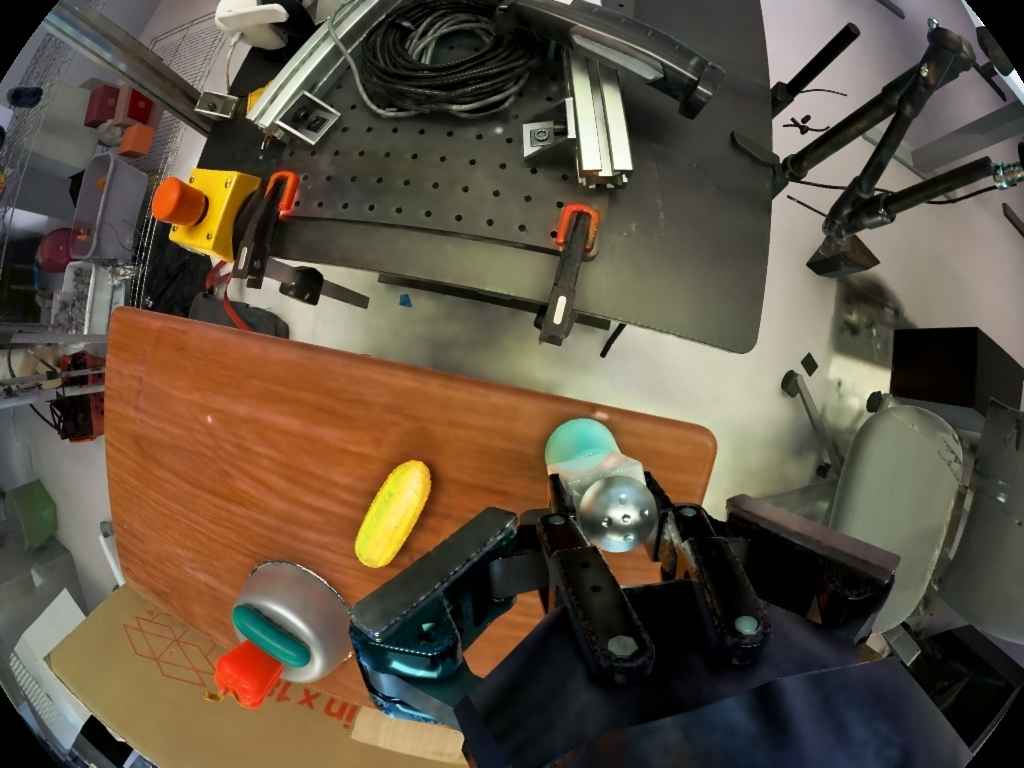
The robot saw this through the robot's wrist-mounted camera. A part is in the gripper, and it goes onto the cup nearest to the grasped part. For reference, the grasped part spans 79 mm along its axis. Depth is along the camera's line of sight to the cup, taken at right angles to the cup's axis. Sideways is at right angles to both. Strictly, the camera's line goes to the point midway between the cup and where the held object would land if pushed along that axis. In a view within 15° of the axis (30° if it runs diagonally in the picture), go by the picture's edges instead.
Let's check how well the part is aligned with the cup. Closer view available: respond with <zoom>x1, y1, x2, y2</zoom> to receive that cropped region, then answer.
<zoom>450, 420, 740, 710</zoom>
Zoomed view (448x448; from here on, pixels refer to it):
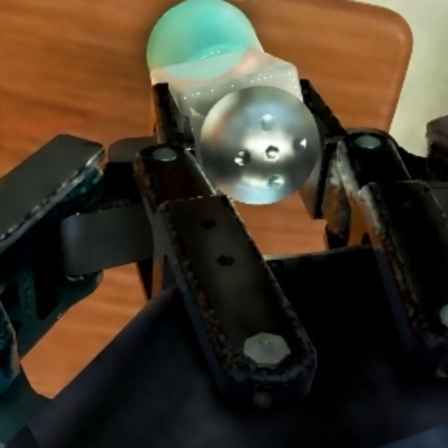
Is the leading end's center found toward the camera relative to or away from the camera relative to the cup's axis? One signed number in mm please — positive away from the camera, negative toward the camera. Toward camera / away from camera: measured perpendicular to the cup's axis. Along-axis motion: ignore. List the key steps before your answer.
Leading end at [213, 110], cup at [227, 99]
Gap along the axis ≈ 15.6 mm
Pushed straight on, it lands at [206, 96]
Its miss has a component of 12.2 px toward the camera
Scale that way ≈ 2.7 px/mm
Offset = 12.2 / 2.7 = 4.5 mm
Final answer: -4.5
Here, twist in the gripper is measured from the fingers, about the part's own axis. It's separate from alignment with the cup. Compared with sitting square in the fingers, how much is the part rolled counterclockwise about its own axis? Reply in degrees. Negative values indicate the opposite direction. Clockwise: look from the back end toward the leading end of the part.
11
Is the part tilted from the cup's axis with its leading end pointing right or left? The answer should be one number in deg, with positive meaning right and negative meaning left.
-6
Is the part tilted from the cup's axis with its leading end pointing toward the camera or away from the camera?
Away
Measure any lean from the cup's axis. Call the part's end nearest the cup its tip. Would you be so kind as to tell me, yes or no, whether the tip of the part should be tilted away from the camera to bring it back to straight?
No
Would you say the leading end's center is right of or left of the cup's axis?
Left
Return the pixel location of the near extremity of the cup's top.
[204, 52]
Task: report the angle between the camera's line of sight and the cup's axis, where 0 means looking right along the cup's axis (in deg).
21 degrees
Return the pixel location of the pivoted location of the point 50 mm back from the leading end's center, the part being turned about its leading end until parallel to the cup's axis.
[241, 176]
